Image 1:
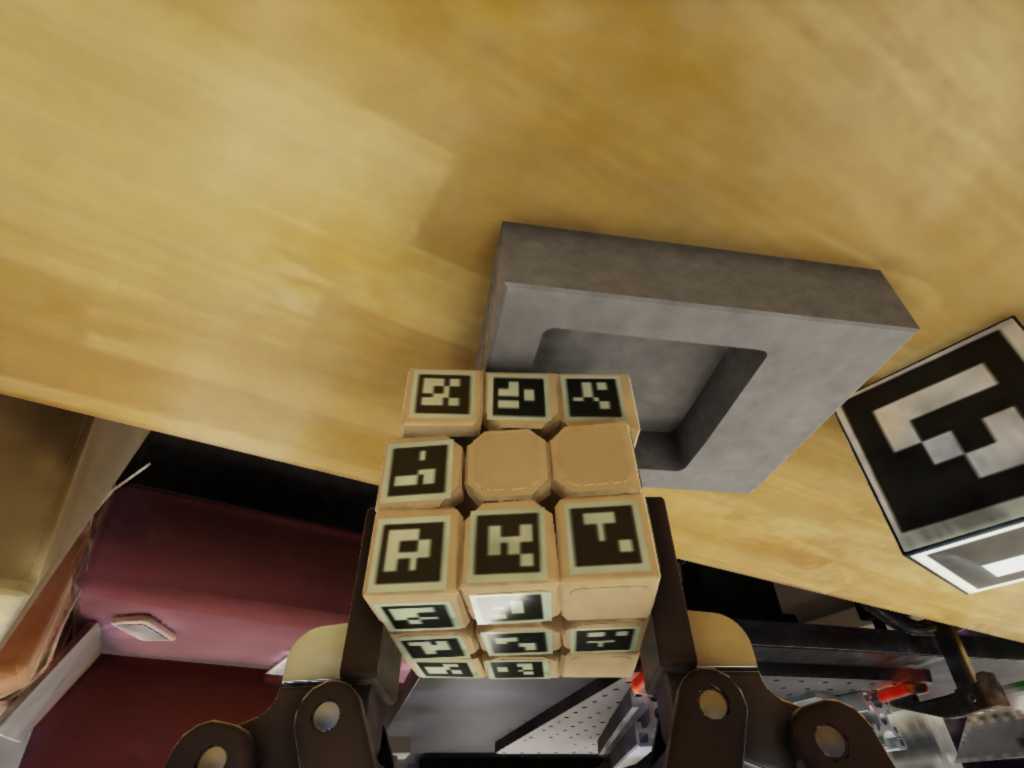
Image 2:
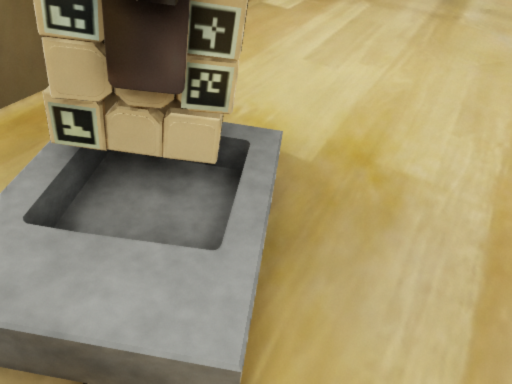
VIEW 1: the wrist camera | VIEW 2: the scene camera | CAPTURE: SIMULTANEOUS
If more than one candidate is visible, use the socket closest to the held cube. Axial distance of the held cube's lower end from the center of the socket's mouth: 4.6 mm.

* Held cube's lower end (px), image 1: x=516, y=437
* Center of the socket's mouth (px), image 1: x=625, y=411
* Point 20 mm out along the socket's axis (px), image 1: x=637, y=472
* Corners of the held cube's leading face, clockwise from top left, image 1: x=408, y=364, x=636, y=370, x=598, y=492, x=422, y=489
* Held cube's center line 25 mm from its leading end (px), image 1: x=519, y=514
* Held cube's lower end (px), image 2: x=151, y=115
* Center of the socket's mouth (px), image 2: x=152, y=175
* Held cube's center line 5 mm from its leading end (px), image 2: x=151, y=104
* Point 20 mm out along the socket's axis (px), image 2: x=147, y=125
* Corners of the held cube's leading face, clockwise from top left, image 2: x=101, y=73, x=228, y=93, x=215, y=169, x=48, y=145
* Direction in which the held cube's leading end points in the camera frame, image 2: [-0.16, 0.75, 0.64]
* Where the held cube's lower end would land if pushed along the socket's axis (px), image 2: x=152, y=125
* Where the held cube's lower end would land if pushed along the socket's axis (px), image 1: x=516, y=423
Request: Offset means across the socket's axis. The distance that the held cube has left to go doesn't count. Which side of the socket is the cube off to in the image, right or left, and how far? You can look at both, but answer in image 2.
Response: Right, 2 mm
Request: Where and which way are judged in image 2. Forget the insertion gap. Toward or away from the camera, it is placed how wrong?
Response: Too far away from the camera
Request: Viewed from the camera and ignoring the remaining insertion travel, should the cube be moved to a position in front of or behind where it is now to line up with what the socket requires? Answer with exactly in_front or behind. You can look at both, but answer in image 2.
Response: in_front
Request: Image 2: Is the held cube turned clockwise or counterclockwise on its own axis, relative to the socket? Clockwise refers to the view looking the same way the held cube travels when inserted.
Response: Counterclockwise
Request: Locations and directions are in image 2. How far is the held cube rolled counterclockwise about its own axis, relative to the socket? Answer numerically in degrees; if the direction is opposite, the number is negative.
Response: 7
